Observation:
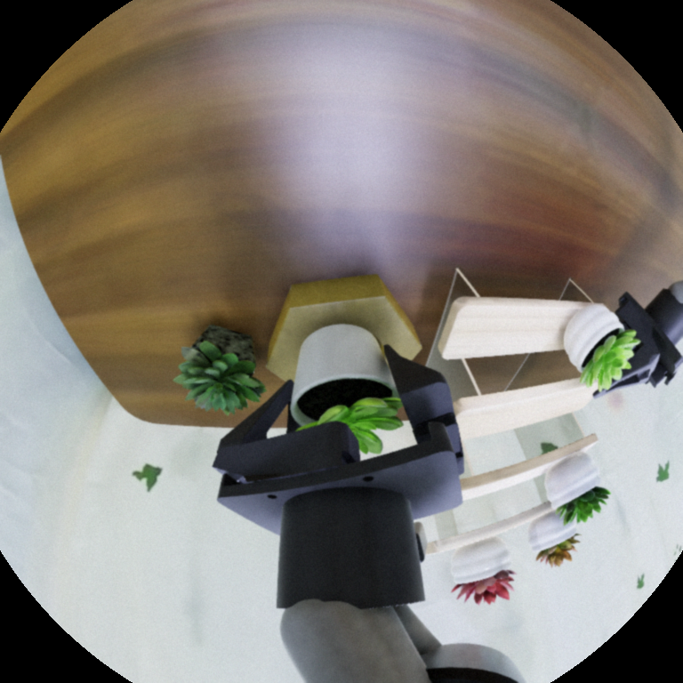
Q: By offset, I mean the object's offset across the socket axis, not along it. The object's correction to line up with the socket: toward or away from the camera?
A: Away
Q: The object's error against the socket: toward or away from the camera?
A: Toward
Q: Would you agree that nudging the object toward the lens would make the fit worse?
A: Yes
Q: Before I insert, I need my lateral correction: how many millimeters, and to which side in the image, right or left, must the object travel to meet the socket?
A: 3.3 mm, right
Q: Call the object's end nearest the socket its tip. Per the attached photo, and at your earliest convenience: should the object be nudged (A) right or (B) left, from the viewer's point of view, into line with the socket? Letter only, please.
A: A
